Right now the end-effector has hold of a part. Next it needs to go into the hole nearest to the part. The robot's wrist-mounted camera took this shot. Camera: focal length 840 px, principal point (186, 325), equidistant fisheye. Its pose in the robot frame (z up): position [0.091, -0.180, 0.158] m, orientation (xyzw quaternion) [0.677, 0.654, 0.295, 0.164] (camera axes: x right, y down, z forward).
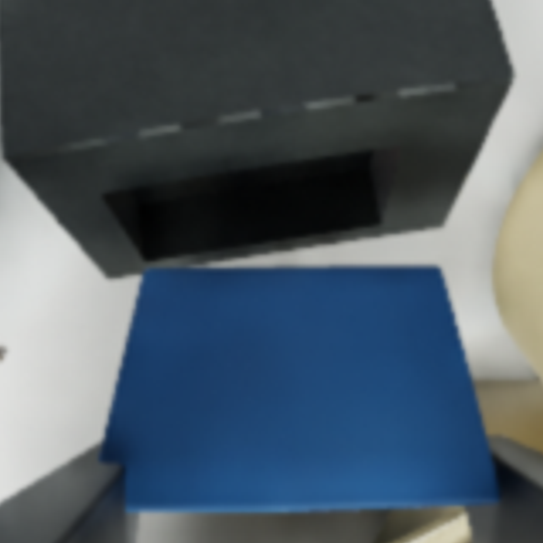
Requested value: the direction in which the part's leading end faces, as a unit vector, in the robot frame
[-0.69, 0.11, -0.71]
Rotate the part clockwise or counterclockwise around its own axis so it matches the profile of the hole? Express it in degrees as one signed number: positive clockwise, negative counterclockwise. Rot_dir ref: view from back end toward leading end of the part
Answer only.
-4.4
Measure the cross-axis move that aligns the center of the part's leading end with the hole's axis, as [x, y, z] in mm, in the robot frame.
[8.9, 1.1, -7.1]
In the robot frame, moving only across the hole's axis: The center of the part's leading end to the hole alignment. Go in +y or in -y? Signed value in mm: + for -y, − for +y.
-1
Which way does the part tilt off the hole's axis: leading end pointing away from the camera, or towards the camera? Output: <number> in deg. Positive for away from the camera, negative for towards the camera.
-3.7
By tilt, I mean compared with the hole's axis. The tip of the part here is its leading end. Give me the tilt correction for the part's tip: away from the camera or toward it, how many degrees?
Away from the camera, 3.7°
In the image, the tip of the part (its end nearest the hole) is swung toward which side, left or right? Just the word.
right
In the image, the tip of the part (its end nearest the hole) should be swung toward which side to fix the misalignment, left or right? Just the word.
left
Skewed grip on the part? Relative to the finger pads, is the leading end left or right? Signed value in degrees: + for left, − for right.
0.6
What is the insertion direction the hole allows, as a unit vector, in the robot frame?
[-0.62, 0.00, -0.78]
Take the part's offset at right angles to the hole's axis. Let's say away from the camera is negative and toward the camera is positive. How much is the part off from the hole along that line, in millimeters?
+11 mm
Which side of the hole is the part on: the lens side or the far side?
the lens side
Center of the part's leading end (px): (285, 290)
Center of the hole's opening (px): (257, 210)
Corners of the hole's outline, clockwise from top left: (100, 194), (402, 145), (381, 225), (145, 262)
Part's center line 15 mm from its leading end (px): (287, 399)
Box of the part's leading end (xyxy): [140, 264, 444, 310]
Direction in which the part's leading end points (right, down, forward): [0.00, -0.99, 0.14]
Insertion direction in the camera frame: [-0.13, -0.97, 0.22]
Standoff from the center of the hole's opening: 16 mm
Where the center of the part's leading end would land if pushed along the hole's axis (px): (267, 182)
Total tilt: 8.5°
